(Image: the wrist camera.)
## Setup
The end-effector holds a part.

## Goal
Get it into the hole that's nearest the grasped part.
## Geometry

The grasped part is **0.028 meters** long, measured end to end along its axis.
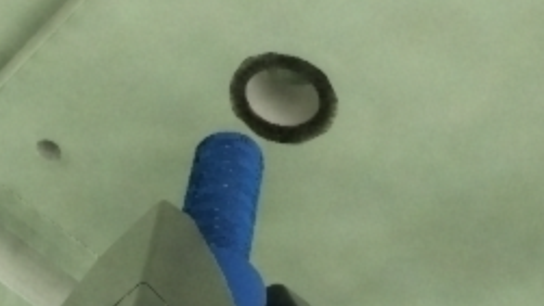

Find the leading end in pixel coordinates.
(229, 158)
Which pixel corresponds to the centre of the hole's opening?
(281, 99)
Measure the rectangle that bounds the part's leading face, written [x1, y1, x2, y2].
[194, 131, 264, 184]
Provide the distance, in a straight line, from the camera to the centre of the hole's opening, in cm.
14.2 cm
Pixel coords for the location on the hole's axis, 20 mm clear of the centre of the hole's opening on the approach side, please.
(246, 215)
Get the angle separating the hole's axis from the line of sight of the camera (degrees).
38°
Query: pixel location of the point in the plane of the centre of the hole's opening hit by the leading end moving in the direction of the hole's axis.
(243, 116)
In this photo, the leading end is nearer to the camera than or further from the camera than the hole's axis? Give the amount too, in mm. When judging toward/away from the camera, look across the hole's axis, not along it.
further, 4.2 mm
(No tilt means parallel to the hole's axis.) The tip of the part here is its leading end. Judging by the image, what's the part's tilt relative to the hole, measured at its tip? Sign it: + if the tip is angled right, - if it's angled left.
-5°
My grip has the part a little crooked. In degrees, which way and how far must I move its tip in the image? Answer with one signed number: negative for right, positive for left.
-5°
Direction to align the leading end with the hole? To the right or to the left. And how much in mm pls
right, 3.6 mm
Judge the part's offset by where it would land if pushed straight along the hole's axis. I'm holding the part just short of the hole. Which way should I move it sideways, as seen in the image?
Right.
